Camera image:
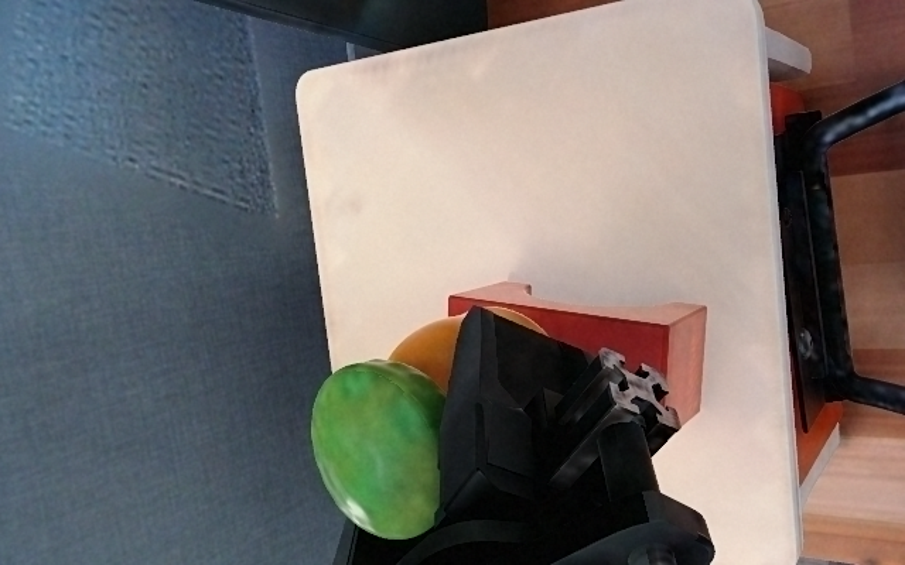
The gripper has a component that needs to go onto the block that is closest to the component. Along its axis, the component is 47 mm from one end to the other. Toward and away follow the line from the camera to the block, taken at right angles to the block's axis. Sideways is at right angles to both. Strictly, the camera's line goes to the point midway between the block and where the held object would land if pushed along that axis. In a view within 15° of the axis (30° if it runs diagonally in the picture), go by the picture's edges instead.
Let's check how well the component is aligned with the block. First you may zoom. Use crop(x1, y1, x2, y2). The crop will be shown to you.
crop(330, 5, 890, 565)
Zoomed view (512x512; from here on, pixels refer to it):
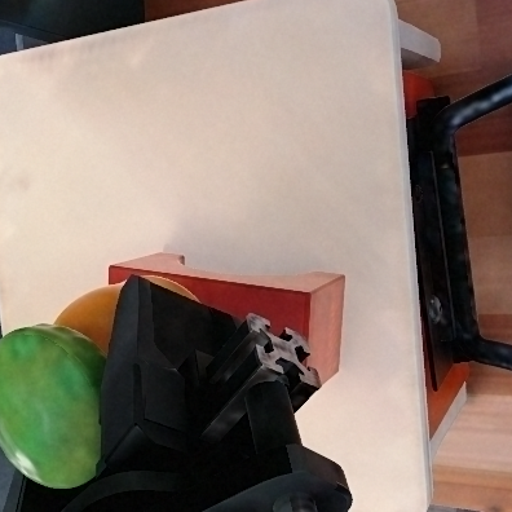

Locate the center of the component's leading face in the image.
(157, 350)

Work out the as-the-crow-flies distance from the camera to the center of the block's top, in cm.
20.2 cm

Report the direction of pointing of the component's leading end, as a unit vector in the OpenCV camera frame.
[0.58, -0.17, 0.79]

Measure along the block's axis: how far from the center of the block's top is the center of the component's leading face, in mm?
26.6 mm

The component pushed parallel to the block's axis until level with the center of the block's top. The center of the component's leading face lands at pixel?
(207, 326)

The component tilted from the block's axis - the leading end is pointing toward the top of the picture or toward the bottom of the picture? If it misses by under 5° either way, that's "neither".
neither

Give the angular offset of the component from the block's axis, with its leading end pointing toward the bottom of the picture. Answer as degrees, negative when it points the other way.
-1

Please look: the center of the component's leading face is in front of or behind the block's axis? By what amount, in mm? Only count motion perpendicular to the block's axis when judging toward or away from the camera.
2.9 mm in front

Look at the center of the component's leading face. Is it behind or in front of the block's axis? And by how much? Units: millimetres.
2.9 mm in front

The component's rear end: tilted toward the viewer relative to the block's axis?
no

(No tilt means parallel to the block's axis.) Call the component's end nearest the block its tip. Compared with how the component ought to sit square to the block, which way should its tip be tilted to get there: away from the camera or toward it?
Away from the camera

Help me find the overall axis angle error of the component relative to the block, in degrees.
3
